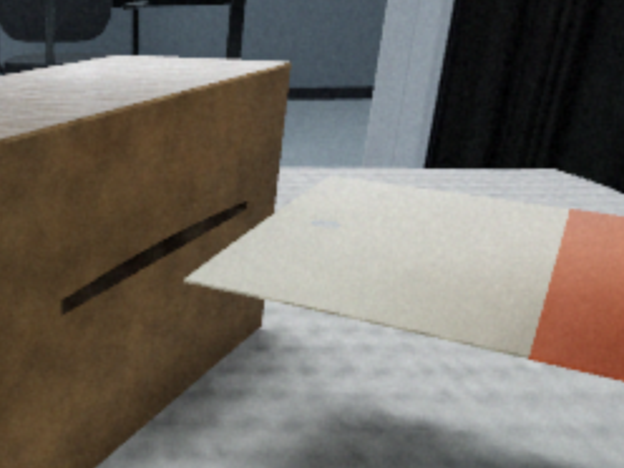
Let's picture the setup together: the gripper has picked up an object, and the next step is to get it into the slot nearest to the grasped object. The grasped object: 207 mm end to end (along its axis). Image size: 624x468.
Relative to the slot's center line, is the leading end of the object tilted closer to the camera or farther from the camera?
closer
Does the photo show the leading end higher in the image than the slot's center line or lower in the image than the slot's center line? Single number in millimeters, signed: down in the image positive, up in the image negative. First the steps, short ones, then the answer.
Leading end at (271, 217), slot at (171, 244)
Gap along the axis ≈ 17.3 mm
Pushed straight in, it lands at (175, 202)
Its miss has a component of 42.1 px up in the image
Scale that way ≈ 5.66 px/mm
Offset = 42.1 / 5.66 = 7.4 mm
Answer: -7.4
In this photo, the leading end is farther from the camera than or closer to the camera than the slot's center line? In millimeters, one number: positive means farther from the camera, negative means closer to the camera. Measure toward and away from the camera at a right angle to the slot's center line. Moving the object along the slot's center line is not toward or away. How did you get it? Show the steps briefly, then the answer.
Leading end at (271, 217), slot at (171, 244)
Gap along the axis ≈ 17.3 mm
Pushed straight in, it lands at (175, 202)
Its miss has a component of 4.2 px closer to the camera
Scale that way ≈ 2.4 px/mm
Offset = 4.2 / 2.4 = 1.8 mm
Answer: -1.8
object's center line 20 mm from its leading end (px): (403, 241)
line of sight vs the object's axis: 74°
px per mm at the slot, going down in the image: 5.6
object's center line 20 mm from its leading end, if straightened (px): (403, 238)
